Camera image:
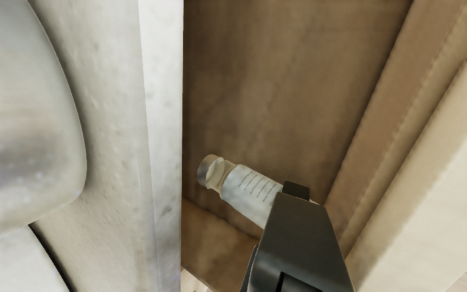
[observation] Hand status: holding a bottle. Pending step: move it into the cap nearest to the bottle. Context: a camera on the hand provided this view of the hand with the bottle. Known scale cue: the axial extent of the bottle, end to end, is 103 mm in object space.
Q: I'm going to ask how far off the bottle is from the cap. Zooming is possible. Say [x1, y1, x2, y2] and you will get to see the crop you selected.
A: [170, 110, 310, 250]
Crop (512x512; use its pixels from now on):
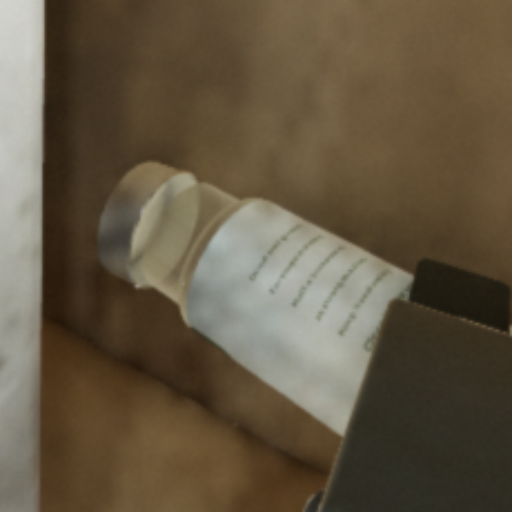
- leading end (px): (184,235)
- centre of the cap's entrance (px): (166,229)
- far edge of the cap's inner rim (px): (189,239)
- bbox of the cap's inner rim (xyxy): [129, 172, 199, 287]
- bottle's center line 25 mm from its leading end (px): (247,273)
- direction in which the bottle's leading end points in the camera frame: [-0.77, -0.35, 0.53]
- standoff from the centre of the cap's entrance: 9.2 mm
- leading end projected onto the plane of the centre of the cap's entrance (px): (160,225)
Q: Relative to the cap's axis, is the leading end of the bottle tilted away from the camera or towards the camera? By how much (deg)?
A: 6.6° away
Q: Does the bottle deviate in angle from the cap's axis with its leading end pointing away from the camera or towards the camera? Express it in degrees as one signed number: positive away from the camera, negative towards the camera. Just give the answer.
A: 6.6
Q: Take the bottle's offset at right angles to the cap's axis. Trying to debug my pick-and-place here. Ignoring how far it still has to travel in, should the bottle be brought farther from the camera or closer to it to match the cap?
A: Farther
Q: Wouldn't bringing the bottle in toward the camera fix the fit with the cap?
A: No
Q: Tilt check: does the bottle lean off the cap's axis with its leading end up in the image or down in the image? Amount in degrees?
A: 6.9° up
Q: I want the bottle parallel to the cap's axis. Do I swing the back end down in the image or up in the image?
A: up
